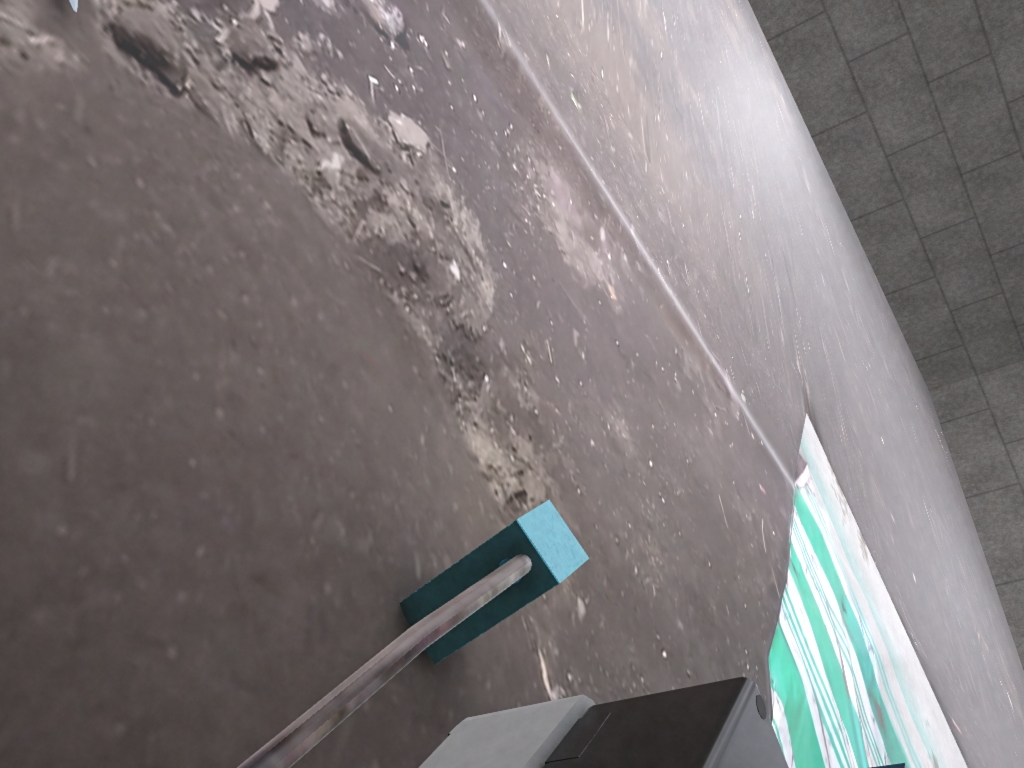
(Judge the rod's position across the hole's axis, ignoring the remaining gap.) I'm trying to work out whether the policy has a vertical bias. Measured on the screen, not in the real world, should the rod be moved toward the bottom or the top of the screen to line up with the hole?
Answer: Bottom
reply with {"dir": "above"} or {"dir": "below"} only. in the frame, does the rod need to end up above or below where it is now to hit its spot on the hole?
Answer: {"dir": "below"}
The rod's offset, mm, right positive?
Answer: 6.0 mm
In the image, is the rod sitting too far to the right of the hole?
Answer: Yes
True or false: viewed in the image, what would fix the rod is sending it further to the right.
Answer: False
